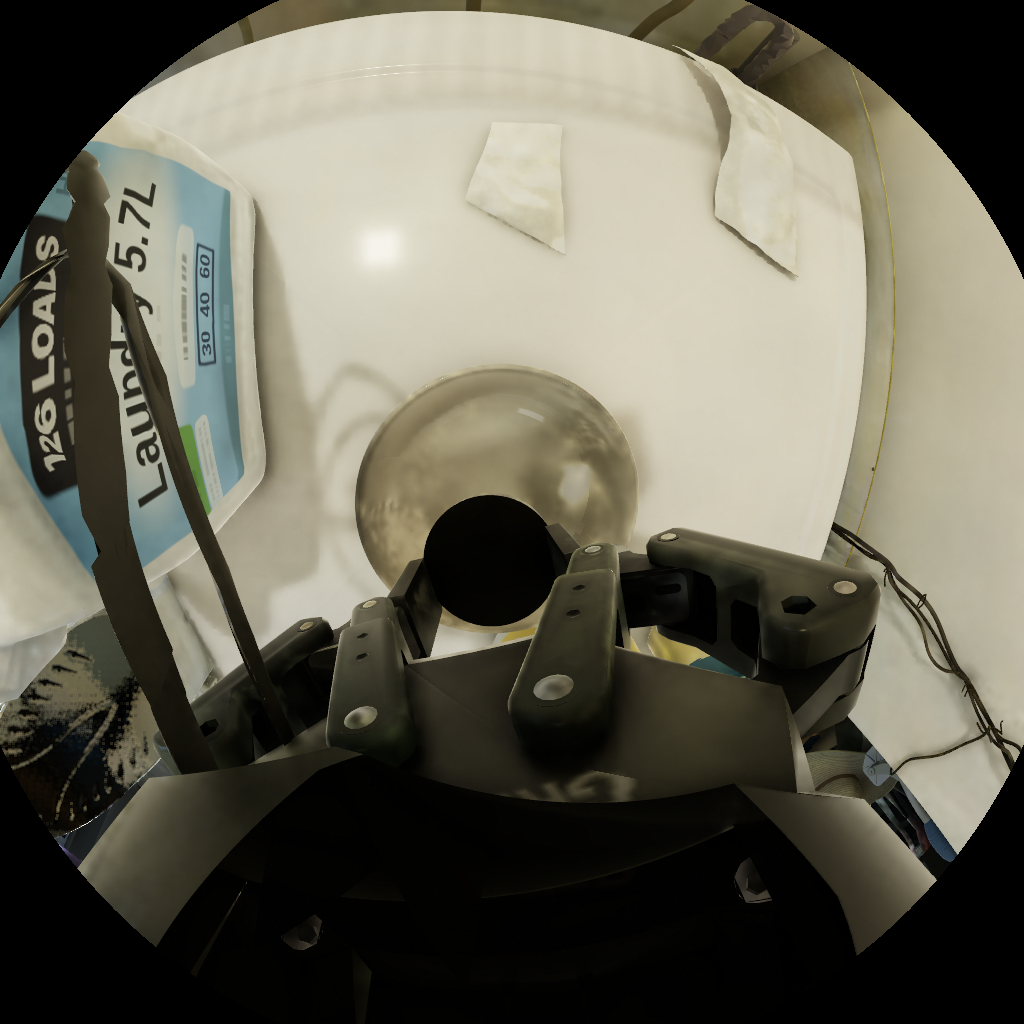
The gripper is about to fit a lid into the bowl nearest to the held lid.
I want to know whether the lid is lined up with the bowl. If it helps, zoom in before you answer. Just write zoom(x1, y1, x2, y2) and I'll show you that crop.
zoom(150, 200, 710, 760)
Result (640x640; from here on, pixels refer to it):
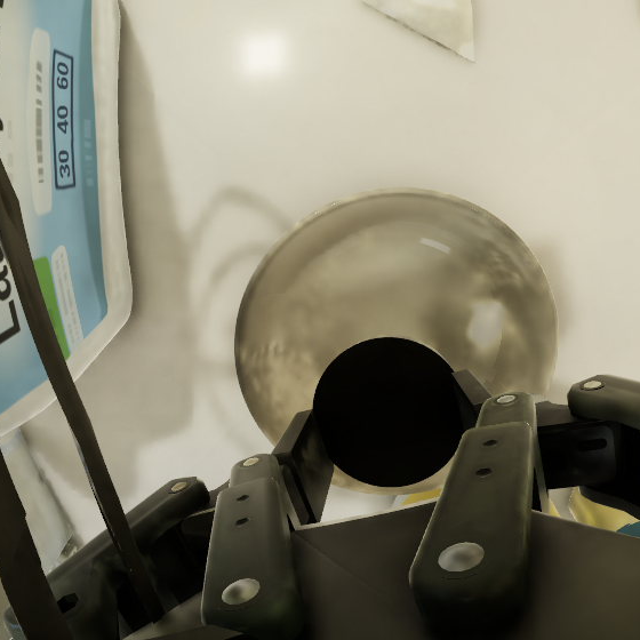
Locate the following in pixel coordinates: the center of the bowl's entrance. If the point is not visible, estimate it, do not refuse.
(403, 361)
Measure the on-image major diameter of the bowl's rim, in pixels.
315 px
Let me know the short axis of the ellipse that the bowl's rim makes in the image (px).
293 px
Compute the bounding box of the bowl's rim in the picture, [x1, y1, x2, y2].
[240, 195, 554, 490]
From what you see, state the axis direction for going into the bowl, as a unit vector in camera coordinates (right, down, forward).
[-0.14, -0.37, 0.92]
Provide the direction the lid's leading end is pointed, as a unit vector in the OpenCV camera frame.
[-0.01, -0.11, 0.99]
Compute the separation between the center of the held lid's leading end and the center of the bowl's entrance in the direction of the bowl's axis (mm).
33.9 mm
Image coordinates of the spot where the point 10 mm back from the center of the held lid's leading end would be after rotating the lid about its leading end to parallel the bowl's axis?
(393, 419)
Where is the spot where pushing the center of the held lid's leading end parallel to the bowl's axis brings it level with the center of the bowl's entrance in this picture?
(383, 367)
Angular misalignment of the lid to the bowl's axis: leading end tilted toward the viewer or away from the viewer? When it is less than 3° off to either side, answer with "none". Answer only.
Away
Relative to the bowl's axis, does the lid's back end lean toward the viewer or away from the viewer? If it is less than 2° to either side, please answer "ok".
Toward
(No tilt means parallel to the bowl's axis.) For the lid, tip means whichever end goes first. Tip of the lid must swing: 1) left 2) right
1
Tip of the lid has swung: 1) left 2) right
2
